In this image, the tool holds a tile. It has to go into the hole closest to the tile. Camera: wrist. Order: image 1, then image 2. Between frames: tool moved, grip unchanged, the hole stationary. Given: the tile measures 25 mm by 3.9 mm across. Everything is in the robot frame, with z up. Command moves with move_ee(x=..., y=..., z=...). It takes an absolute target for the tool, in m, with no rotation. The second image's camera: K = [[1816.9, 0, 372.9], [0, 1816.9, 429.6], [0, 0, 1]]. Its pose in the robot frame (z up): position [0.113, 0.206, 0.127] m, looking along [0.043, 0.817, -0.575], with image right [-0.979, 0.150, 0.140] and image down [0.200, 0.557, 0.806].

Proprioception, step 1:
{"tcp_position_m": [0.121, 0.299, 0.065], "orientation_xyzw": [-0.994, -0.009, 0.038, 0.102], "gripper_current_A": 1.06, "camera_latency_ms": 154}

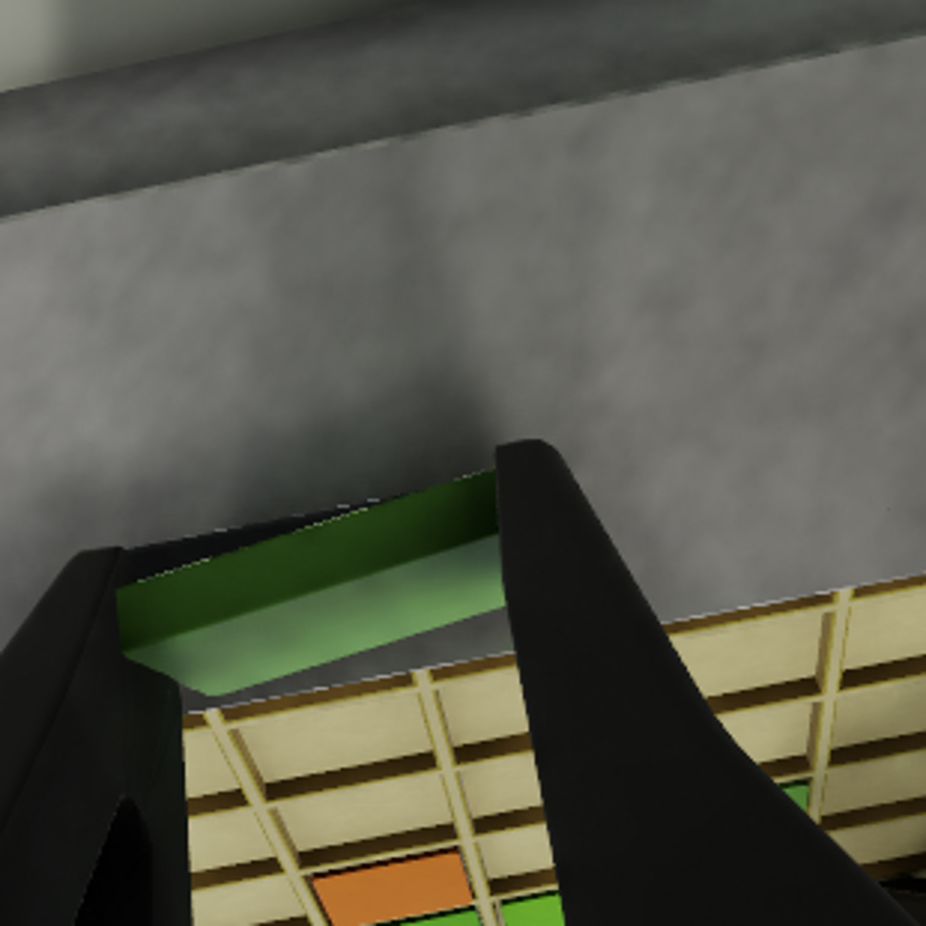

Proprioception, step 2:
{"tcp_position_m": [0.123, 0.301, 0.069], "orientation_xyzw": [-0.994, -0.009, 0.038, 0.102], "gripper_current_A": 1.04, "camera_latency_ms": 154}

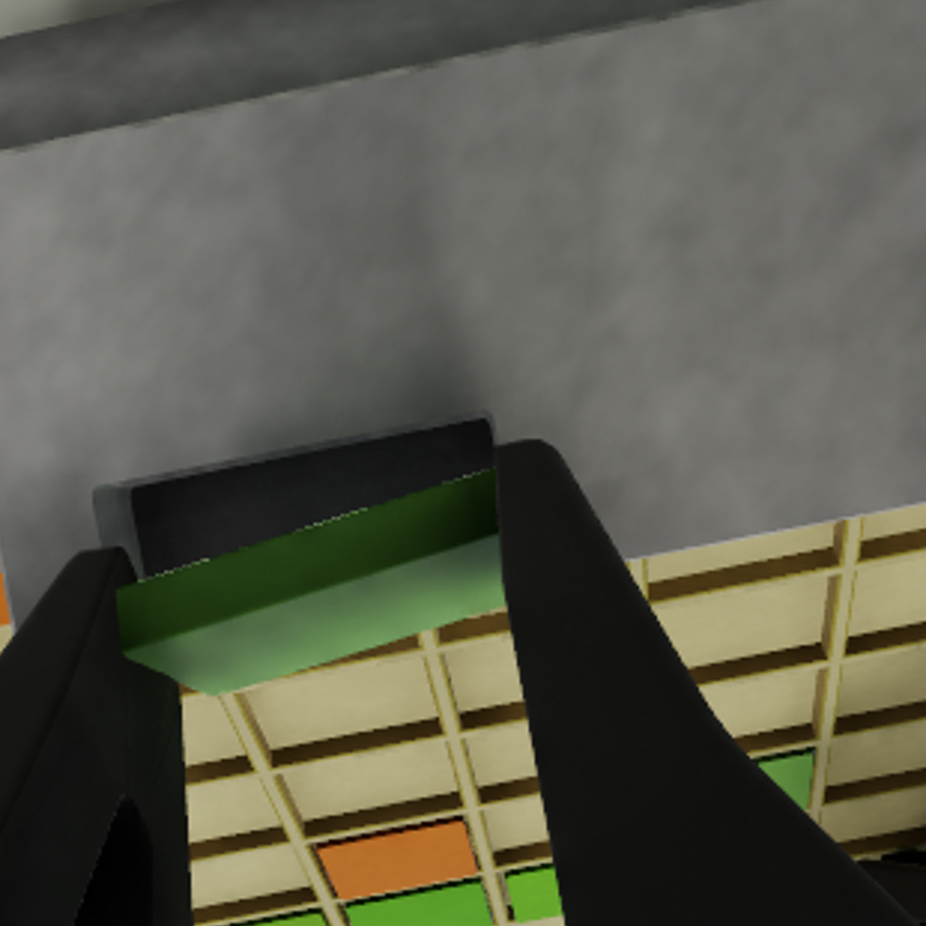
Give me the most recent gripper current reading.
1.04 A

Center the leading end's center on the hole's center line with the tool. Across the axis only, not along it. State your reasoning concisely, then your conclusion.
Now at [0.123, 0.301, 0.069]
Move by [0.003, -0.005, -0.008]
x: 0.123 + 0.003 = 0.126
y: 0.301 - 0.005 = 0.296
z: 0.069 - 0.008 = 0.061
Final answer: move_ee(x=0.126, y=0.296, z=0.061)

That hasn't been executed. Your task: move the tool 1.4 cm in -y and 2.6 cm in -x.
move_ee(x=0.097, y=0.287, z=0.069)
